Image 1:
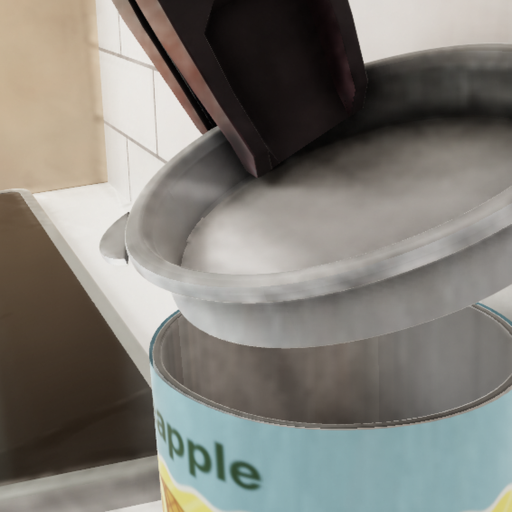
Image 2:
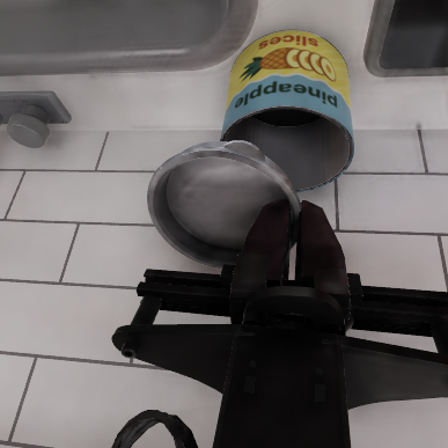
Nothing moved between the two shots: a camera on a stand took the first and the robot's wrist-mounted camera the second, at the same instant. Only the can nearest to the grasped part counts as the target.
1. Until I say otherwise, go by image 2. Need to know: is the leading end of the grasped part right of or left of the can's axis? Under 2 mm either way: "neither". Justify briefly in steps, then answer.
Leading end at x=227, y=200, can at x=284, y=156
Gap along the axis ≈ 29.4 mm
Pushed straight in, it lands at x=234, y=148
Its miss has a component of 49.9 px left
Scale that way ≈ 2.09 px/mm
Offset = 49.9 / 2.09 = 23.9 mm
Answer: Left
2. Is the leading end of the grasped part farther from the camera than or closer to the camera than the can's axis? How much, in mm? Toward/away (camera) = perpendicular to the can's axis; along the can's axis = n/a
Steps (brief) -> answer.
Image 2: leading end at x=227, y=200, can at x=284, y=156
Image 1: leading end at x=364, y=222, can at x=329, y=340
Let g be the gap along the axis, d the offset away from image 2's camera, and s the offset to the right in image 2
s ≈ -23.9 mm
In image 2 it looks 20.0 mm out along the axis: 0.78 g + 0.62 d + 0.05 s = 20.0
In image 1 it looks 5.4 mm across the axis (right is positive): 0.95 d - 0.33 s = 5.4
Solving: g = 29.3 mm, d = -2.6 mm
Answer: Closer, 2.6 mm
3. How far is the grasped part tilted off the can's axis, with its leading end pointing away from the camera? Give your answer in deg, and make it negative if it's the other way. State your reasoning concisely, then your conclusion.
If it were straight, the grasped part would be seen about 59° from end-on
It's seen about 41° from end-on
Its tail end leans 59 - 41 = 18° closer to the camera, so its leading end points farther from the camera
Answer: 18
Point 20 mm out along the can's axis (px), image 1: x=326, y=234
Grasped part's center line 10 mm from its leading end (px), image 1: x=343, y=163
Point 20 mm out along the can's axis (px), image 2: x=282, y=191
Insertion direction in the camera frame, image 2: [0.10, -0.87, 0.47]
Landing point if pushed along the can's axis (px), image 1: x=367, y=404
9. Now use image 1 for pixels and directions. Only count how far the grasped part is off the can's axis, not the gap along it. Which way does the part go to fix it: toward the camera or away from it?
Away from the camera, 23.3 mm.
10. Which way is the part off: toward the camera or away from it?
Toward the camera, 23.3 mm.
